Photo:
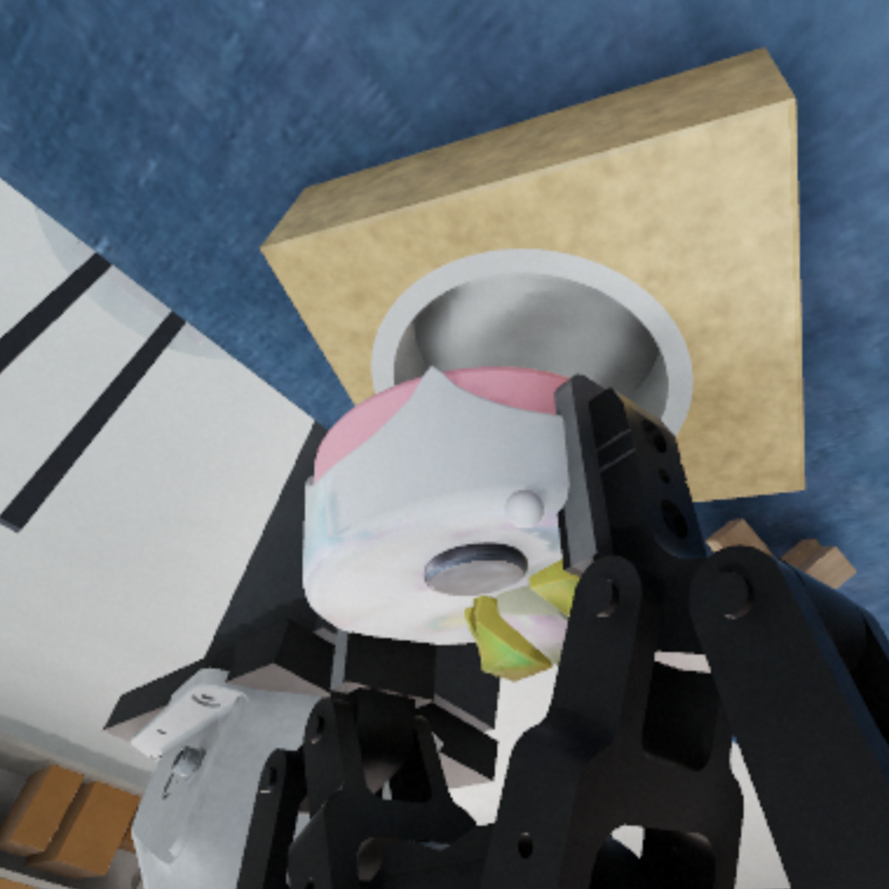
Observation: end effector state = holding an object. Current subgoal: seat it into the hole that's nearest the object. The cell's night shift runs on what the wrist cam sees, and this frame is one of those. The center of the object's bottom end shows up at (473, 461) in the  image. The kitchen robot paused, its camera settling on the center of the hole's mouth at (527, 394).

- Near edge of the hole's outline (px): (550, 275)
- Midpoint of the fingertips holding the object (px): (481, 489)
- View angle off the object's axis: 58.6 degrees
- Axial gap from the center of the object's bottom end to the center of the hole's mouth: 33.2 mm
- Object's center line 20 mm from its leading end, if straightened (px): (458, 533)
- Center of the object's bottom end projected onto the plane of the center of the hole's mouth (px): (492, 367)
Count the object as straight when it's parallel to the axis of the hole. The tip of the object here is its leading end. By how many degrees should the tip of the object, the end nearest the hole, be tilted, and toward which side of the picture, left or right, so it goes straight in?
15.5° to the right
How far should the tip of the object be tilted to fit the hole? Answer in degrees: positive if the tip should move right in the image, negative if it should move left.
+15.5°
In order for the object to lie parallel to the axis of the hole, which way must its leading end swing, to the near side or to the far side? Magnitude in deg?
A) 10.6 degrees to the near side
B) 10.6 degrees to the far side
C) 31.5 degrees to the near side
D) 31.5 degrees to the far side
B
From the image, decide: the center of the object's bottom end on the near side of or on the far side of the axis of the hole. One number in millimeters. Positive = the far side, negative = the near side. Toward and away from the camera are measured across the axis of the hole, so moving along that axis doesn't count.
-6.8
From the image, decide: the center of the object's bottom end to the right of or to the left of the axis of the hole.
Left
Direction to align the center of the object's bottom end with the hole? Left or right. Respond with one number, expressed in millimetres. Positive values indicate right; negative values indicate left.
10.2
